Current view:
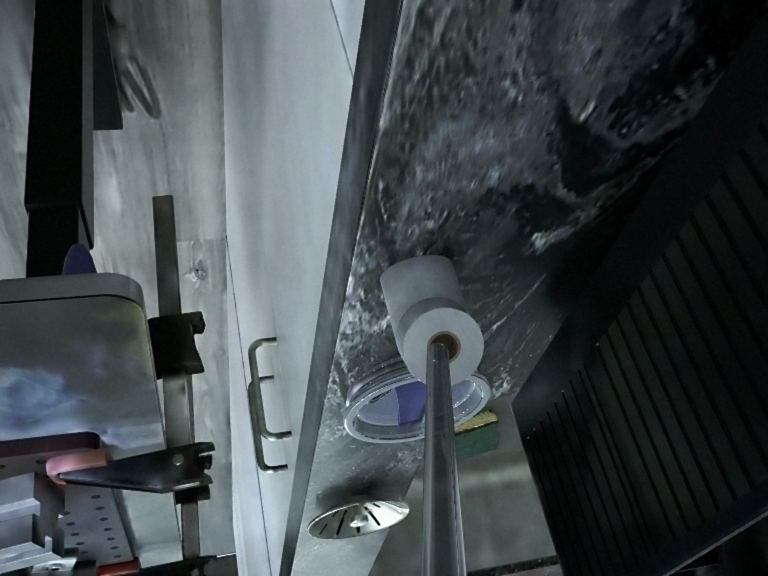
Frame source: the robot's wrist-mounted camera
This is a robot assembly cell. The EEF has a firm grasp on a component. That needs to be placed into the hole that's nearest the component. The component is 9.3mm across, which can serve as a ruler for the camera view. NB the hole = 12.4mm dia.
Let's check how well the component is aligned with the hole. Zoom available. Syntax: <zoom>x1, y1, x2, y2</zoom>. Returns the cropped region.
<zoom>390, 300, 490, 400</zoom>
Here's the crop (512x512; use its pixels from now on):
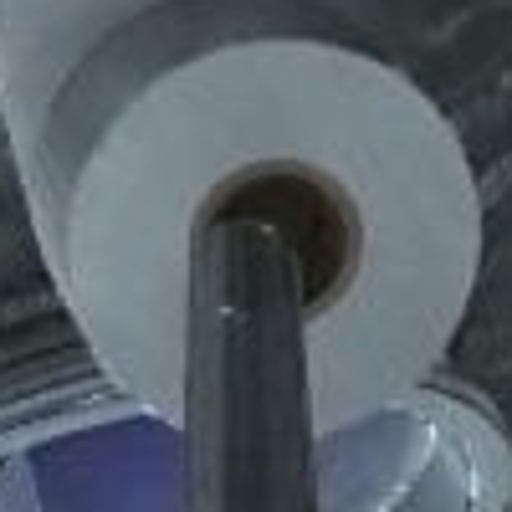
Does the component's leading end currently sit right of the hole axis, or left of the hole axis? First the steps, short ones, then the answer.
Leading end at (243, 272), hole at (276, 244)
Gap along the axis ≈ 6.9 mm
Pushed straight in, it lands at (227, 248)
Its miss has a component of 48.7 px left
Scale that way ≈ 11.61 px/mm
Offset = 48.7 / 11.61 = 4.2 mm
Answer: left
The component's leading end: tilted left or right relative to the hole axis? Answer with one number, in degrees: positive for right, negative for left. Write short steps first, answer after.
Leading end at (243, 272)
50 mm back along its center line: (248, 459)
If it were straight, that would be at (384, 479)
The difference has a component of 133.7 px left
At about 13.9 px/mm, that's 133.7 / 13.9 = 9.6 mm
Its back end leans asin(9.6 / 50) = 11° that way, so its leading end points right
Answer: +11
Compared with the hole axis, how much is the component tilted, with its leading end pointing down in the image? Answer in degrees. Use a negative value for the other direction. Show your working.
Leading end at (243, 272)
50 mm back along its center line: (248, 459)
If it were straight, that would be at (384, 479)
The difference has a component of 21.9 px up in the image
At about 13.44 px/mm, that's 21.9 / 13.44 = 1.6 mm
Its back end leans asin(1.6 / 50) = 2° that way, so its leading end points down in the image
Answer: +2
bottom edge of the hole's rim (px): (274, 315)
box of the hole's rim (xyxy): [203, 173, 347, 314]
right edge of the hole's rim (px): (348, 241)
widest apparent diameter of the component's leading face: 112 px
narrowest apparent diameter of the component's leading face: 108 px
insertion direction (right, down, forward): [-0.13, -0.21, 0.97]
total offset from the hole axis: 4.2 mm
